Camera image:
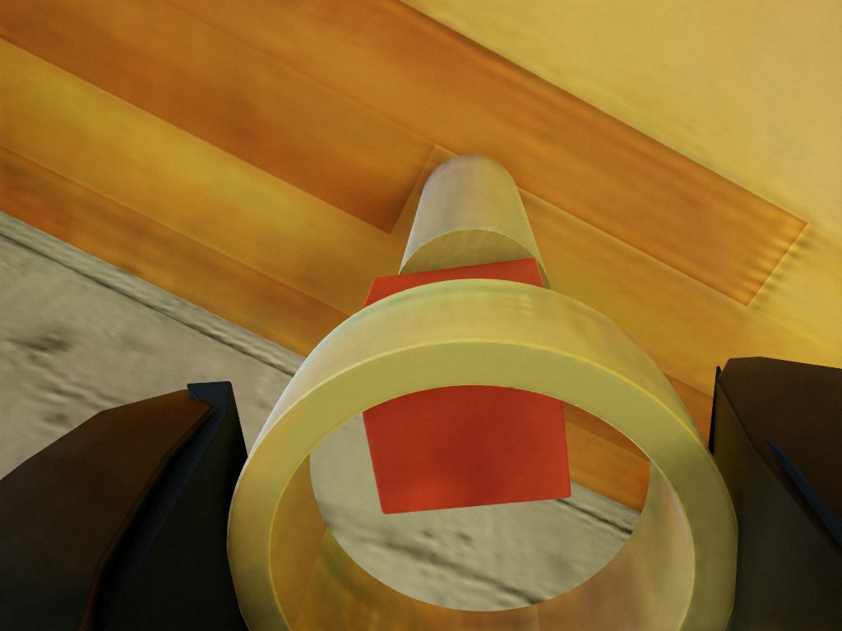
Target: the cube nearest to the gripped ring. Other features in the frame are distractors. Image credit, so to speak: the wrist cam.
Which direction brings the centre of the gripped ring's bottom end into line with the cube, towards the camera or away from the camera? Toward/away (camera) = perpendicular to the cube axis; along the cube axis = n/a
Away
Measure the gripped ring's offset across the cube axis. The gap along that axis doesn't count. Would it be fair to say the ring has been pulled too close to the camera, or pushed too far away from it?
pulled
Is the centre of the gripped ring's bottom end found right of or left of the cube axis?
Right
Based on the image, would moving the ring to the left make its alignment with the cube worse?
No
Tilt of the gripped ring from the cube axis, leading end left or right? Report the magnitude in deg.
Right, 1 degree
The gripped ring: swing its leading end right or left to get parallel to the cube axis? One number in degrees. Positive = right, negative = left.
-1
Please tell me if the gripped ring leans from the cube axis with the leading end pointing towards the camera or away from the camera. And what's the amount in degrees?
Away, 1 degree
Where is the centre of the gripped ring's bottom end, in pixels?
(476, 474)
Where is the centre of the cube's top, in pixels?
(463, 425)
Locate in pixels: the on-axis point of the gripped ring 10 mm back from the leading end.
(476, 538)
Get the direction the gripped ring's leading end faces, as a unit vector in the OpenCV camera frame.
[0.08, -0.34, 0.94]
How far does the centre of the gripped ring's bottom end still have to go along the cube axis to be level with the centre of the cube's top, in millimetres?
31.3 mm
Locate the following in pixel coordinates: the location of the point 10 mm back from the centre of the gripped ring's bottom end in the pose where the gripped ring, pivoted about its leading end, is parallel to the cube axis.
(478, 540)
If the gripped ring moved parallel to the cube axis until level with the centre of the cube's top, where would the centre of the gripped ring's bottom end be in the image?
(473, 348)
